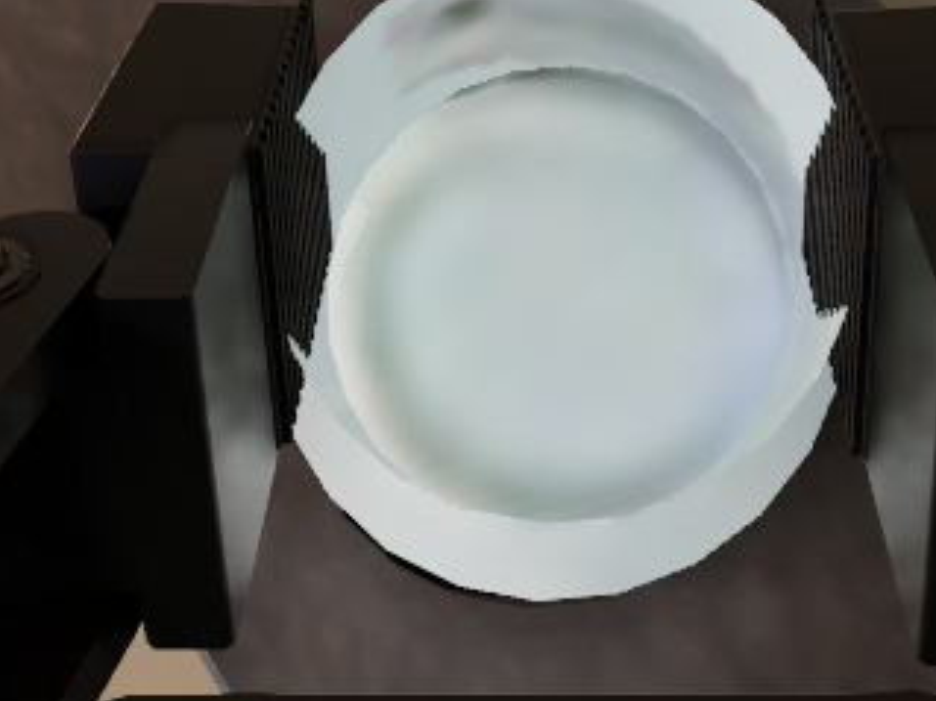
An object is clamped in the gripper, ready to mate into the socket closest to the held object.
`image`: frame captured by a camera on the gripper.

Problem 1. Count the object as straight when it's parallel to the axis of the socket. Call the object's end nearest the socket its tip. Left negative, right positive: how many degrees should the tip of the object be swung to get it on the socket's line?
-8°

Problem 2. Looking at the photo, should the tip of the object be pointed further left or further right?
It should be pointed further left.
